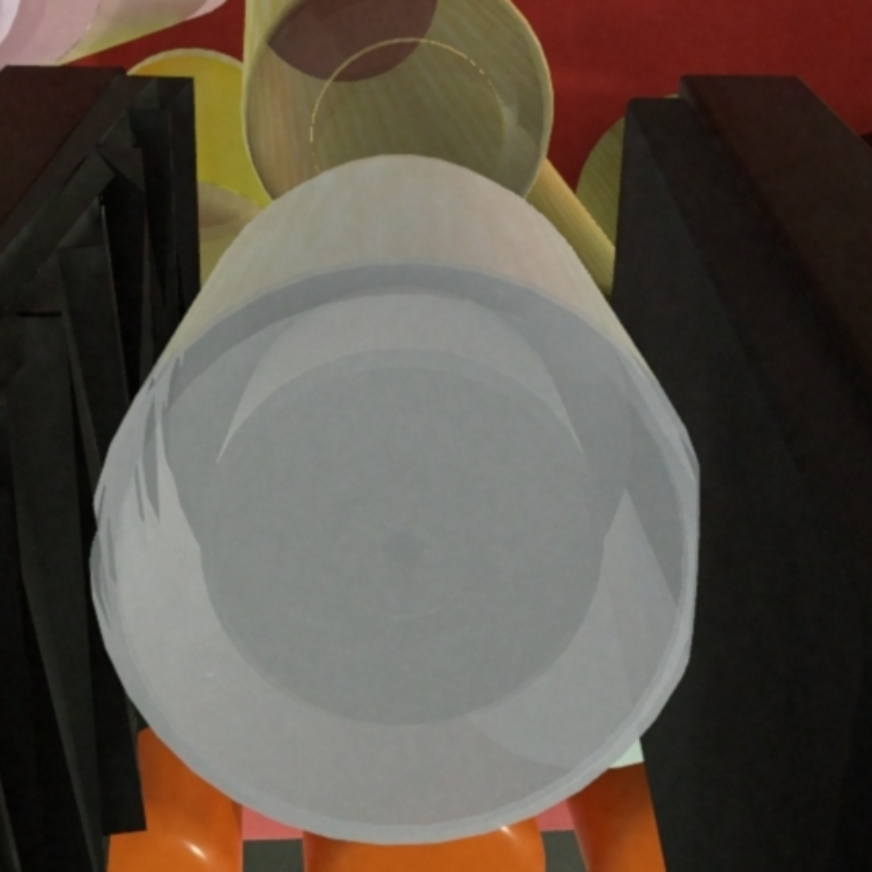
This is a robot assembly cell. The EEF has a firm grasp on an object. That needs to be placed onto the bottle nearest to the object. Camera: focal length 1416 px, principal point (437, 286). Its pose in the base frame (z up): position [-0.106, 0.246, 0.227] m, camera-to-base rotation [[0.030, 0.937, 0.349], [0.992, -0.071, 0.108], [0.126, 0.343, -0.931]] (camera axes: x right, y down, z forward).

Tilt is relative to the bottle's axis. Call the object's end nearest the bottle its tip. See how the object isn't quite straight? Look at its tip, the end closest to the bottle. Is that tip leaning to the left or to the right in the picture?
Right
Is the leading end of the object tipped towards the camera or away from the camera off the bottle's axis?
Away
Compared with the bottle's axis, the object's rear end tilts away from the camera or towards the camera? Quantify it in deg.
Towards, 10°
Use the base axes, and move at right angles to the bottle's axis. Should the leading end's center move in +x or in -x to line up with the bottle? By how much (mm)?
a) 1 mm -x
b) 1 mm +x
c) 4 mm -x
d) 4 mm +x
c
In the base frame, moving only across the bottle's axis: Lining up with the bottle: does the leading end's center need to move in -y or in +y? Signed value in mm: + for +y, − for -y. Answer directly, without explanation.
5
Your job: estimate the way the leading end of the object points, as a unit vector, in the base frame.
[0.16, 0.09, -0.98]
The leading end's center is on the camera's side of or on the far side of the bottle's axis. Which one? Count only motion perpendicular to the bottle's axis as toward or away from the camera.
Far side
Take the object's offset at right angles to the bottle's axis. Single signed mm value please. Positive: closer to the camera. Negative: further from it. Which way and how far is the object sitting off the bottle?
-2
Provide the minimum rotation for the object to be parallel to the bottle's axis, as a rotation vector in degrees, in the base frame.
[-5, 9, 0]
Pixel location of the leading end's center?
(399, 321)
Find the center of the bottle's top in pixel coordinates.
(409, 138)
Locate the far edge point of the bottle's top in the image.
(439, 226)
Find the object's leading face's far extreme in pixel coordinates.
(452, 471)
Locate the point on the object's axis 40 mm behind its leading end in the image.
(402, 528)
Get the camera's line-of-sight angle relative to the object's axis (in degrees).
12°
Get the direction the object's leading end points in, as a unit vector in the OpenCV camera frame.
[-0.03, -0.19, 0.98]
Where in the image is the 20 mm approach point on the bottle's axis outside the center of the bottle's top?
(436, 200)
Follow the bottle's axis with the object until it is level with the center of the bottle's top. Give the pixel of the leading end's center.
(361, 181)
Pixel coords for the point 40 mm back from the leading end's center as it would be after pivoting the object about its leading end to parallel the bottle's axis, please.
(493, 659)
